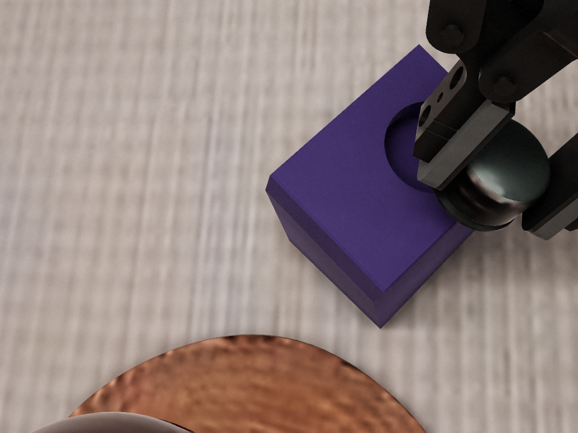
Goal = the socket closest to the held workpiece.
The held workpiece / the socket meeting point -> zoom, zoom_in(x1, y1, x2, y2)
zoom_in(268, 50, 578, 360)
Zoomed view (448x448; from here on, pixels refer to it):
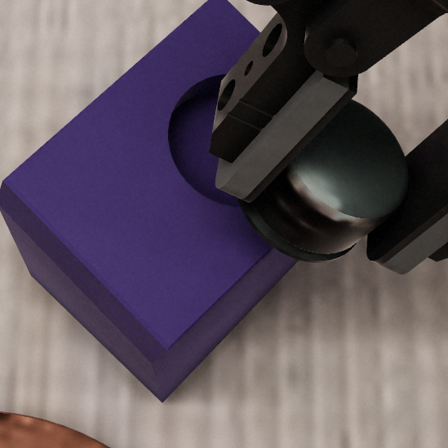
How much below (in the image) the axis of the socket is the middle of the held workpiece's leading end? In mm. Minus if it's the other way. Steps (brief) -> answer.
Leading end at [298, 196], socket at [237, 139]
Gap along the axis ≈ 13.2 mm
Pushed straight in, it lands at [278, 214]
Its miss has a component of 74.1 px down in the image
Scale that way ≈ 4.44 px/mm
Offset = 74.1 / 4.44 = 16.7 mm
=> +16.7
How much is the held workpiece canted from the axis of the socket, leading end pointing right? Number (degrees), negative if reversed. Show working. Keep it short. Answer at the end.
Leading end at [298, 196]
10 mm back along its center line: [326, 172]
If it were straight, that would be at [315, 181]
The difference has a component of 12.6 px right
At about 4.95 px/mm, that's 12.6 / 4.95 = 2.5 mm
Its back end leans asin(2.5 / 10) = 14° that way, so its leading end points left
=> -14
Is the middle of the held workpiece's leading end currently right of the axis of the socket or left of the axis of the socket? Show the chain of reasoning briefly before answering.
Leading end at [298, 196], socket at [237, 139]
Gap along the axis ≈ 13.2 mm
Pushed straight in, it lands at [278, 214]
Its miss has a component of 37.7 px right
Scale that way ≈ 4.55 px/mm
Offset = 37.7 / 4.55 = 8.3 mm
=> Right
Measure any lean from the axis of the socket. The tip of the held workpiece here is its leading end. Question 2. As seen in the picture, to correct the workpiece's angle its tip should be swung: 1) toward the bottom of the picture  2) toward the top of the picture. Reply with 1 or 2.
2
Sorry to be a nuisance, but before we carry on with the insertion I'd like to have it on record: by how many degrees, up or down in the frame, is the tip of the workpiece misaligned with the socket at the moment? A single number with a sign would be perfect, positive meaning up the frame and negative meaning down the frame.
-12°
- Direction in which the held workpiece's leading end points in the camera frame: [-0.36, 0.44, 0.82]
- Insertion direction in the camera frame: [-0.12, 0.26, 0.96]
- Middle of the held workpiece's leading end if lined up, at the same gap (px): [255, 117]
